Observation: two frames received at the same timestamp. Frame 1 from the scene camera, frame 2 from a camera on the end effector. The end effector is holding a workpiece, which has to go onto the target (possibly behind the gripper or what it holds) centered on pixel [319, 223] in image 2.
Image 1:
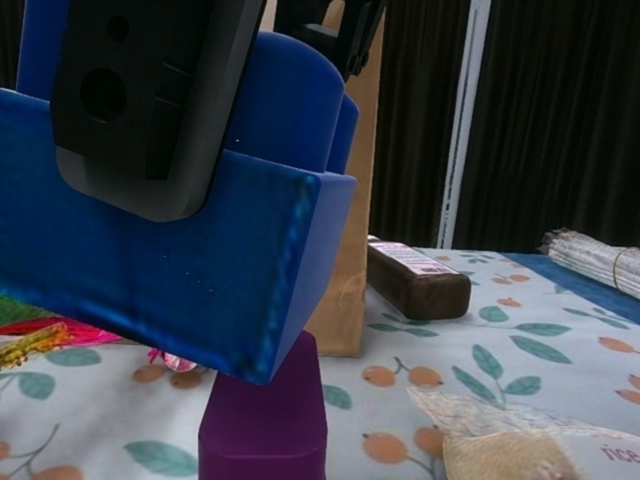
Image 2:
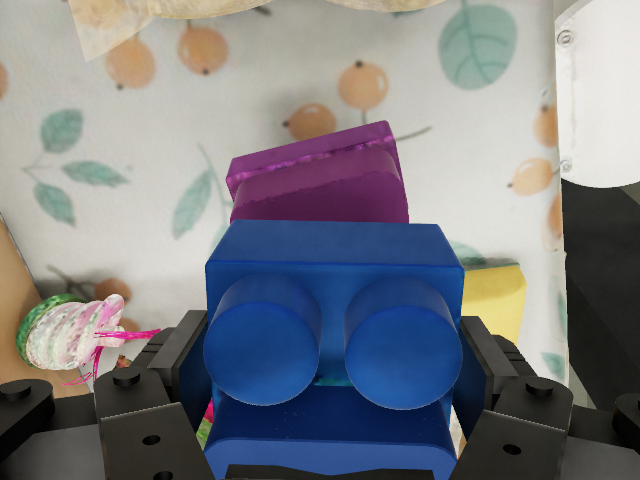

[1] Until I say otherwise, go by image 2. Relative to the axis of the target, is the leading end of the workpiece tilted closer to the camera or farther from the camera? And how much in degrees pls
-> farther, 11°
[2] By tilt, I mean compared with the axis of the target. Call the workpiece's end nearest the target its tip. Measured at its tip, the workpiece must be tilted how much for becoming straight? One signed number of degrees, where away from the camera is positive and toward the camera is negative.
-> -11°
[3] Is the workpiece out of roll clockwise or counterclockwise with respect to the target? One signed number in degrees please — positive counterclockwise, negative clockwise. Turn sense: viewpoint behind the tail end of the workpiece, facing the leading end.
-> -15
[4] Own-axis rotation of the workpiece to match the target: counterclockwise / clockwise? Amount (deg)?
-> counterclockwise, 15°
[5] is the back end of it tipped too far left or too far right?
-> left
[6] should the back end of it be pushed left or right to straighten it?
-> right
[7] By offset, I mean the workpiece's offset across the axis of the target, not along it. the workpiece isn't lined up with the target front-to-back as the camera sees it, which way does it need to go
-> forward, toward the camera
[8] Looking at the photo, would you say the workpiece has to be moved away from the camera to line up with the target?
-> No
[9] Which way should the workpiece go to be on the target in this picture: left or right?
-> left
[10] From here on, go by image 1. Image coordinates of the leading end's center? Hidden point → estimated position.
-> (188, 285)
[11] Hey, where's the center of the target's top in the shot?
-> (269, 374)
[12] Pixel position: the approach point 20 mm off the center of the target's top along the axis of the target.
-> (271, 302)
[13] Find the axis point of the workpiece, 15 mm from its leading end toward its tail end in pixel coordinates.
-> (200, 227)
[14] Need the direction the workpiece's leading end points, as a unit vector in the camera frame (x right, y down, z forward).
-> [-0.25, 0.95, 0.19]
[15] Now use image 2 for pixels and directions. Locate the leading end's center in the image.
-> (333, 316)
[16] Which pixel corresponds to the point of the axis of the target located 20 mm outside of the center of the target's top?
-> (321, 254)
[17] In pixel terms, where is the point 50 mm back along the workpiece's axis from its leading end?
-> (330, 412)
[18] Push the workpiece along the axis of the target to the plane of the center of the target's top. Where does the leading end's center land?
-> (330, 275)
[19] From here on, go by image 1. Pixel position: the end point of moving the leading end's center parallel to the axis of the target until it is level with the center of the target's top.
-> (189, 369)
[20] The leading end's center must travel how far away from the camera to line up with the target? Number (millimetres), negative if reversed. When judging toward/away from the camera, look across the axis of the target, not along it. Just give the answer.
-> -4.3
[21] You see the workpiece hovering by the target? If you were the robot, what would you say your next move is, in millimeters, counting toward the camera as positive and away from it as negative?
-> +4.3 mm
